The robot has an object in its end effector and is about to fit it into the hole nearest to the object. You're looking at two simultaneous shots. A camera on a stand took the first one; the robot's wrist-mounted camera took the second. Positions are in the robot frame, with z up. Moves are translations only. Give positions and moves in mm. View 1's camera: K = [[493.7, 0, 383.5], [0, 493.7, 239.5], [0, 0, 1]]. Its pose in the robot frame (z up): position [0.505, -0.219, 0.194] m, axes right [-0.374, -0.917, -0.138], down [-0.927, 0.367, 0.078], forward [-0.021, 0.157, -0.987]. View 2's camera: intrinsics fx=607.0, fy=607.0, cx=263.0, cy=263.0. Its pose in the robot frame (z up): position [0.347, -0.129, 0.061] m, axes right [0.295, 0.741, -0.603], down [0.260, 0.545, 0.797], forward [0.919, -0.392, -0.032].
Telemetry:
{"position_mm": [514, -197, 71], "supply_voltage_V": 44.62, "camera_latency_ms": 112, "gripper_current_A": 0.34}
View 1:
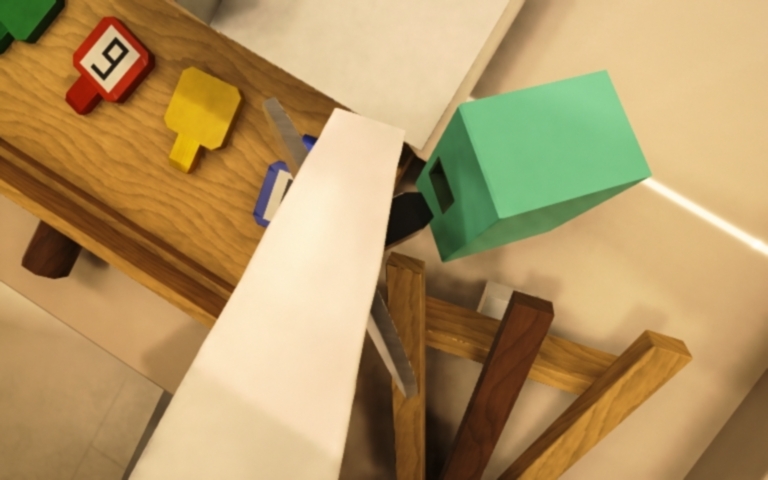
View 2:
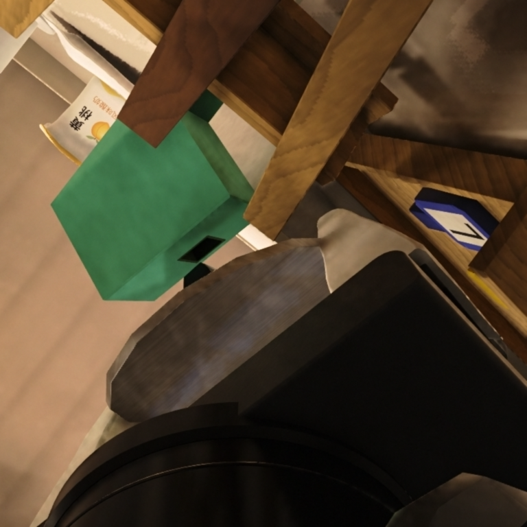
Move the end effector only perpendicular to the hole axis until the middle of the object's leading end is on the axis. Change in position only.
[4, 1, -4]
